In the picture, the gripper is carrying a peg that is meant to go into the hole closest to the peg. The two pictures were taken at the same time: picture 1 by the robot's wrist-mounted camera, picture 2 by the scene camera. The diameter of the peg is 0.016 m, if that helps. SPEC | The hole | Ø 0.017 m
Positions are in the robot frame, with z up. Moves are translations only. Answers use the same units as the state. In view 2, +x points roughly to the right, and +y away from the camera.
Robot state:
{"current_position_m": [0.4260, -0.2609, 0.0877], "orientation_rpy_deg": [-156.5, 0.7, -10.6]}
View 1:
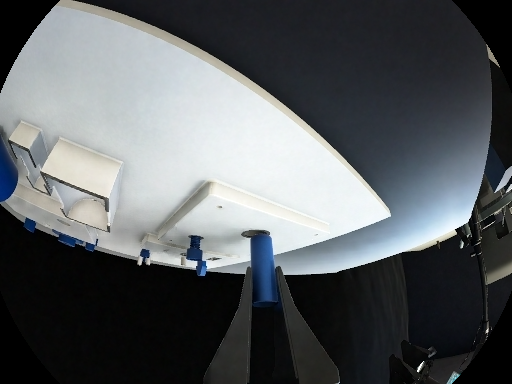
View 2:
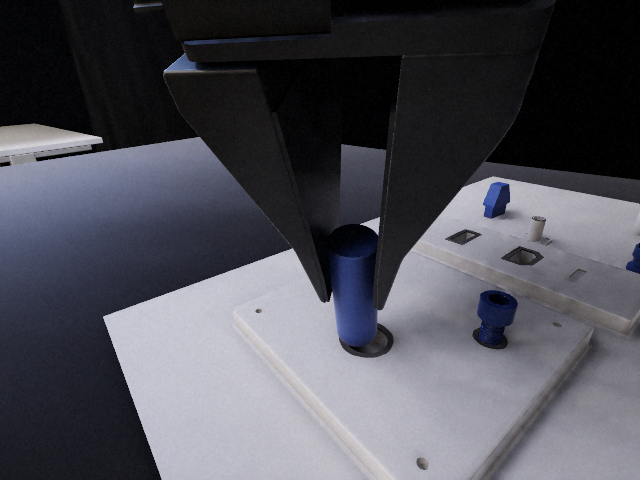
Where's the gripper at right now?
[0.4260, -0.2609, 0.0877]
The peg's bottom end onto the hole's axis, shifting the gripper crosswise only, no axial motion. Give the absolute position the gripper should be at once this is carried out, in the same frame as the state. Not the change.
[0.4298, -0.2612, 0.0877]
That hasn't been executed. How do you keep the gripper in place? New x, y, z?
[0.4260, -0.2609, 0.0877]
